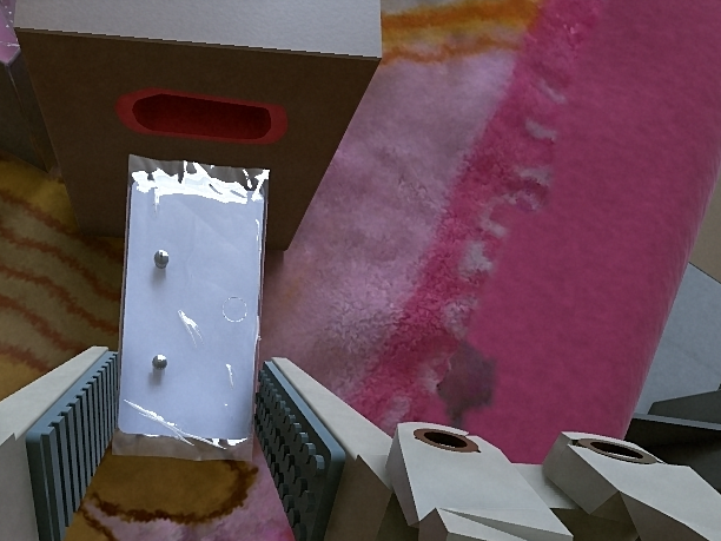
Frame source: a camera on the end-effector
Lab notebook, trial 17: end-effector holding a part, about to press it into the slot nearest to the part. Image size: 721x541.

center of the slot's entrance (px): [202, 117]
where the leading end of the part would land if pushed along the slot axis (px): [202, 91]
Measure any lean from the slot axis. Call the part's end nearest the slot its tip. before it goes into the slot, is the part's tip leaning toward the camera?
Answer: yes
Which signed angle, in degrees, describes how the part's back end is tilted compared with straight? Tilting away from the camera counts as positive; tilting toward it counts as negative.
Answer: +7°
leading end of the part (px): [200, 162]
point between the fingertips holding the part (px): [187, 390]
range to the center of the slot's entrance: 14.8 cm
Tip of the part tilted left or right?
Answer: Right
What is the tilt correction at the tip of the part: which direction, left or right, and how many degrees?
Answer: Left, 2°
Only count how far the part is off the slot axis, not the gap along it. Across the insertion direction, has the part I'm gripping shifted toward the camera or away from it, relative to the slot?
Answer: It has shifted toward the camera.
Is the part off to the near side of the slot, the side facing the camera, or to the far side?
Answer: near
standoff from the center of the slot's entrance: 21.8 mm
